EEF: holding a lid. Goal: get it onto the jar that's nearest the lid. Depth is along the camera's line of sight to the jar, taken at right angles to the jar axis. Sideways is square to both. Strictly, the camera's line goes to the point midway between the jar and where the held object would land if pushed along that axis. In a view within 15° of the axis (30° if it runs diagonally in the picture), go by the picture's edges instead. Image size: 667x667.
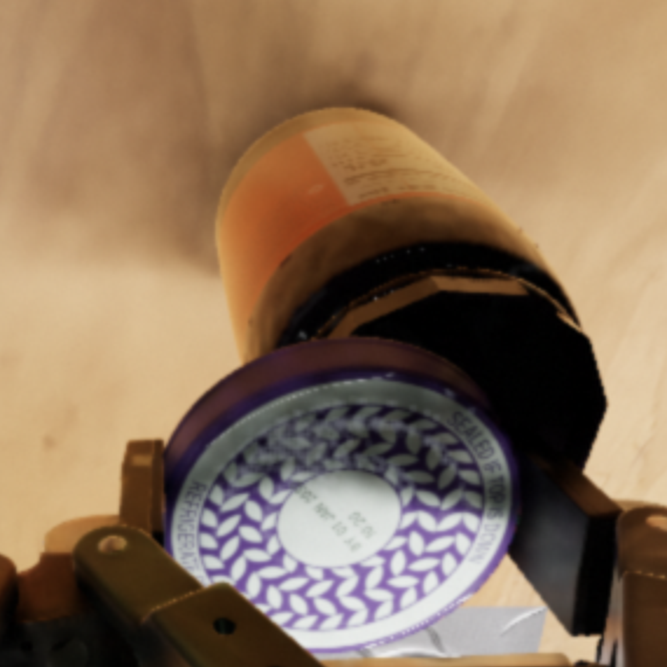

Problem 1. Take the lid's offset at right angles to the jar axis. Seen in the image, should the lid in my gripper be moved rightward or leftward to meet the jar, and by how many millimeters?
Rightward, 25 mm

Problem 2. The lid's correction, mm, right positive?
25 mm
